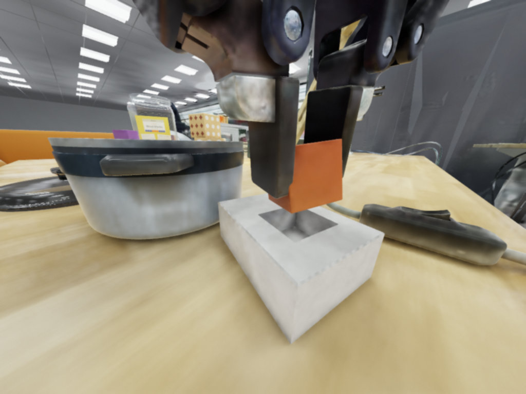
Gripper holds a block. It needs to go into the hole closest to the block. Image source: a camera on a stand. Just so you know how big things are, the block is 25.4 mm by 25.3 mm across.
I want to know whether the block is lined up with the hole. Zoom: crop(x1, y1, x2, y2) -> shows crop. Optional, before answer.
crop(230, 130, 370, 270)
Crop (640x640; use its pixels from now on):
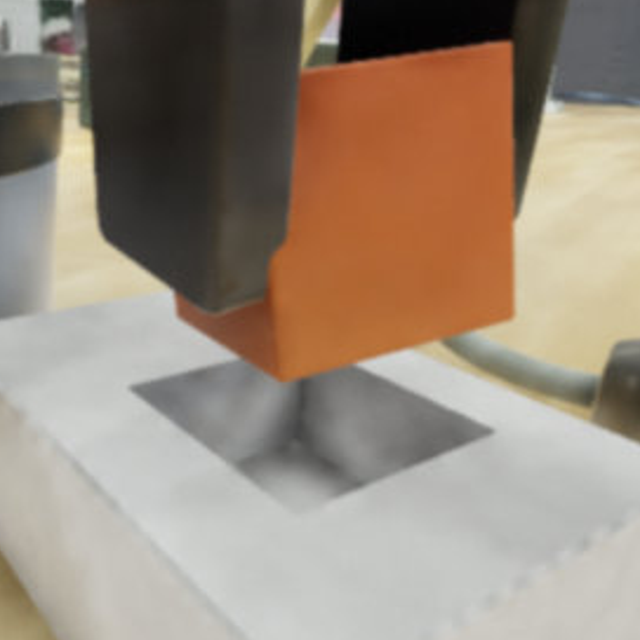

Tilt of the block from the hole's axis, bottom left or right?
Right

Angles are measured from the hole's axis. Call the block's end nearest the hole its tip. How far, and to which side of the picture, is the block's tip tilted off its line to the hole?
10° to the right

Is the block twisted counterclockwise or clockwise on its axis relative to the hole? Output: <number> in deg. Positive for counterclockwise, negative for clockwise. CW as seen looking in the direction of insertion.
-13

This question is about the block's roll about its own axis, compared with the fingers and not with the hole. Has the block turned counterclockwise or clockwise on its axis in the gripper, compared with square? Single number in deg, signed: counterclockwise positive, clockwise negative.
-11

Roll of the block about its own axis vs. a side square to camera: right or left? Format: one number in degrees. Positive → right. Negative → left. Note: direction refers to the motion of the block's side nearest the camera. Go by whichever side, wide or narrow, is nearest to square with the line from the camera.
31

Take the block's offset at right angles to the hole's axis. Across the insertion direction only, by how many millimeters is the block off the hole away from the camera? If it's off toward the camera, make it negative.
+1.2 mm

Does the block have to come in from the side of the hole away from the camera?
Yes

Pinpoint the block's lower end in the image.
(328, 320)

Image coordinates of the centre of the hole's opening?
(302, 408)

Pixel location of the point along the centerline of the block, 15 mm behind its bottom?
(316, 179)

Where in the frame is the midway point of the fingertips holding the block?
(314, 228)

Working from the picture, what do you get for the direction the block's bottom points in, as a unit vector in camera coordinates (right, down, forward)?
[0.14, 0.95, 0.26]

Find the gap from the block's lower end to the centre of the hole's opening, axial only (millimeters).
10.1

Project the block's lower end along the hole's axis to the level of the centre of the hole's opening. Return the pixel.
(319, 405)

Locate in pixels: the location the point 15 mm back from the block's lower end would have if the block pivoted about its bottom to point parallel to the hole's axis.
(343, 179)
